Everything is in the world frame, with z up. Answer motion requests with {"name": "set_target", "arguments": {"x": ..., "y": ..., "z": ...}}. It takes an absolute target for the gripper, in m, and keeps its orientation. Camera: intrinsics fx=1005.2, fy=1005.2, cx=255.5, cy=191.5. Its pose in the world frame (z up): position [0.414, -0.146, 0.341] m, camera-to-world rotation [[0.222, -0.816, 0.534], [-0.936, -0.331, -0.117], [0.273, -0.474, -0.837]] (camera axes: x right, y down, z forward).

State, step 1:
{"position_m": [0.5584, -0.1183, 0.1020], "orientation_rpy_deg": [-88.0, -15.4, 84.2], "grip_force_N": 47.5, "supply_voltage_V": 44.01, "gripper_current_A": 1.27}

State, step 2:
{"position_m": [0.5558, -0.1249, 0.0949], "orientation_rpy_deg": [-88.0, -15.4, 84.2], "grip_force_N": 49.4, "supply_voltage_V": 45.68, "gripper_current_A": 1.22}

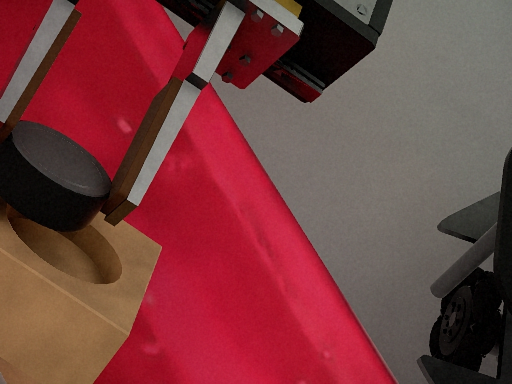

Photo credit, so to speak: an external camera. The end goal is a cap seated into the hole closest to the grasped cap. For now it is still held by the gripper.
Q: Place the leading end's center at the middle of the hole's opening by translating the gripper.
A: {"name": "set_target", "arguments": {"x": 0.5478, "y": -0.1369, "z": 0.0899}}
